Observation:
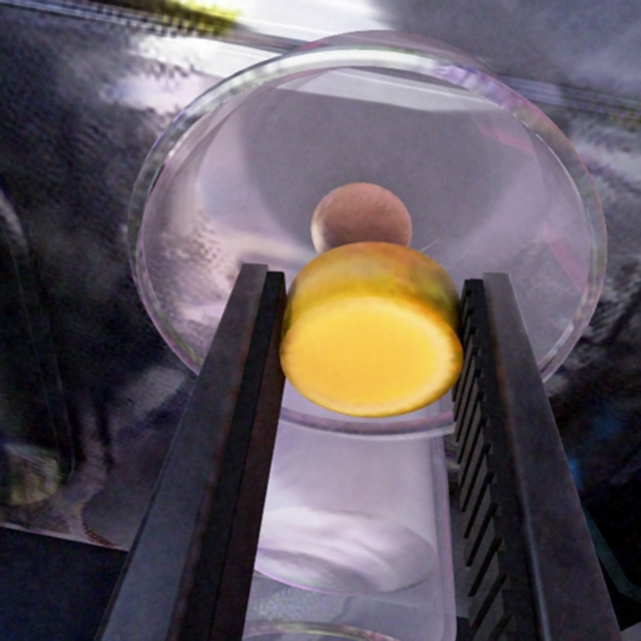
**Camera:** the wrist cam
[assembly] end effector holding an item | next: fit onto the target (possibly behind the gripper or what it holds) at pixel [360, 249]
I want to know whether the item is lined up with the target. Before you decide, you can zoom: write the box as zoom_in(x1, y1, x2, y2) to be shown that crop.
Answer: zoom_in(240, 140, 540, 440)
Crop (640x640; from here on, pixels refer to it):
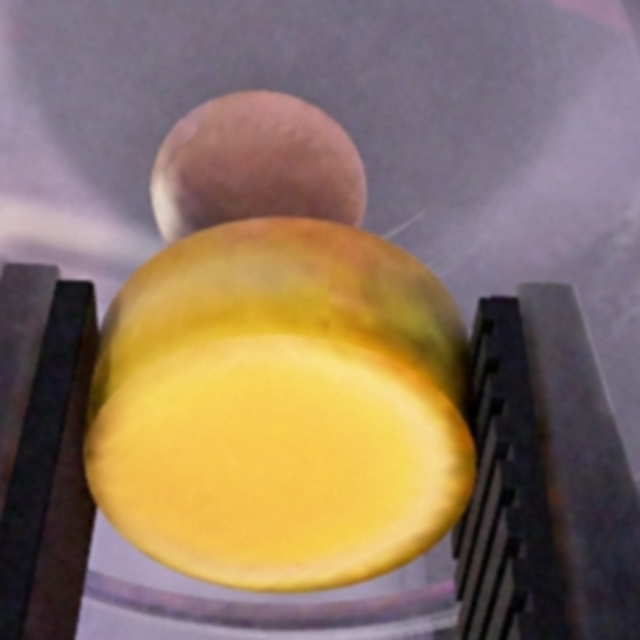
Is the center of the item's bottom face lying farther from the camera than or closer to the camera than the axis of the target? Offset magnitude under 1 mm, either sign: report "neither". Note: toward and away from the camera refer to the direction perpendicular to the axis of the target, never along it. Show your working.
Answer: Leading end at (281, 357), target at (256, 232)
Gap along the axis ≈ 29.2 mm
Pushed straight on, it lands at (295, 176)
Its miss has a component of 59.3 px closer to the camera
Scale that way ≈ 7.86 px/mm
Offset = 59.3 / 7.86 = 7.5 mm
=> closer
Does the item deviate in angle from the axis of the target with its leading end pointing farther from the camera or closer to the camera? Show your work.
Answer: Leading end at (281, 357)
10 mm back along its center line: (275, 439)
If it were straight, that would be at (275, 437)
The difference has a component of 2.7 px farther from the camera
At about 8.74 px/mm, that's 2.7 / 8.74 = 0.3 mm
Its rear end leans asin(0.3 / 10) = 2° that way, so its leading end points closer to the camera
=> closer
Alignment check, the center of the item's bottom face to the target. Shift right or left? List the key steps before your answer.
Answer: Leading end at (281, 357), target at (256, 232)
Gap along the axis ≈ 29.2 mm
Pushed straight on, it lands at (295, 176)
Its miss has a component of 33.5 px right
Scale that way ≈ 9.37 px/mm
Offset = 33.5 / 9.37 = 3.6 mm
=> left
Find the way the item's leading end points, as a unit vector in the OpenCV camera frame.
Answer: [0.11, -0.69, 0.72]
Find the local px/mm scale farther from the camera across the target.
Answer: 7.6
